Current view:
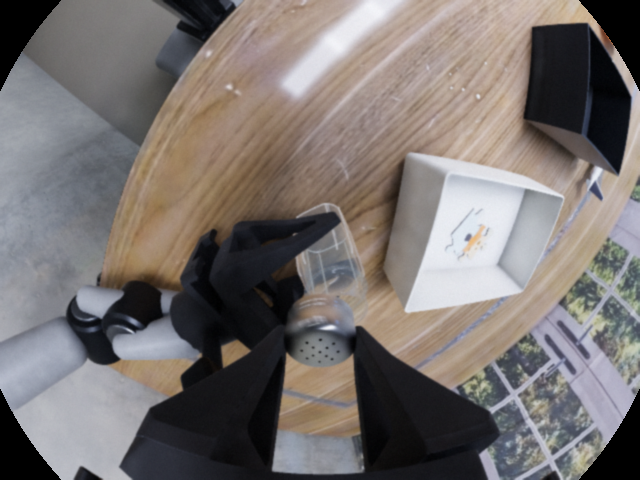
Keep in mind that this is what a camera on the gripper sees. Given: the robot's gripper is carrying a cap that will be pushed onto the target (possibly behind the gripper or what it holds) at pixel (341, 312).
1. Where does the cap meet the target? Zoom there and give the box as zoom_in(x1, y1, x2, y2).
zoom_in(230, 230, 420, 420)
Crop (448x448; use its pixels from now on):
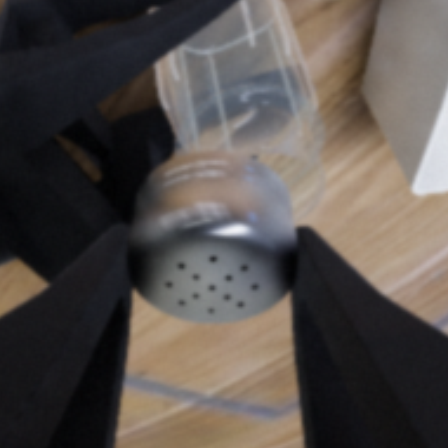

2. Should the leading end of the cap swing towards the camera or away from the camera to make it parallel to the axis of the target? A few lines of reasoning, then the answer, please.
If it were straight, the cap would be seen about 49° from end-on
It's seen about 44° from end-on
Its tail end leans 49 - 44 = 5° towards the camera, so its leading end points away from the camera
=> Towards

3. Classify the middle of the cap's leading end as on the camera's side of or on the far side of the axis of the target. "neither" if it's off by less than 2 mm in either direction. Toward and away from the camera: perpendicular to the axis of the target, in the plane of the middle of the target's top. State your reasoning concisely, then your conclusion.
Leading end at (213, 210), target at (262, 193)
Gap along the axis ≈ 5.6 mm
Pushed straight on, it lands at (211, 192)
Its miss has a component of 10.7 px towards the camera
Scale that way ≈ 2.97 px/mm
Offset = 10.7 / 2.97 = 3.6 mm
=> Camera's side

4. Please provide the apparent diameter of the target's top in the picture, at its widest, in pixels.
132

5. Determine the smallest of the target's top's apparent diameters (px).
87

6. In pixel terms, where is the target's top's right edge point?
(327, 180)

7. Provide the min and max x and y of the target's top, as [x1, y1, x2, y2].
[196, 145, 326, 234]

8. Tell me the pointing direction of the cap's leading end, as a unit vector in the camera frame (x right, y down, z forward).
[0.01, -0.43, 0.90]

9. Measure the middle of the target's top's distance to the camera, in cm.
13.1 cm
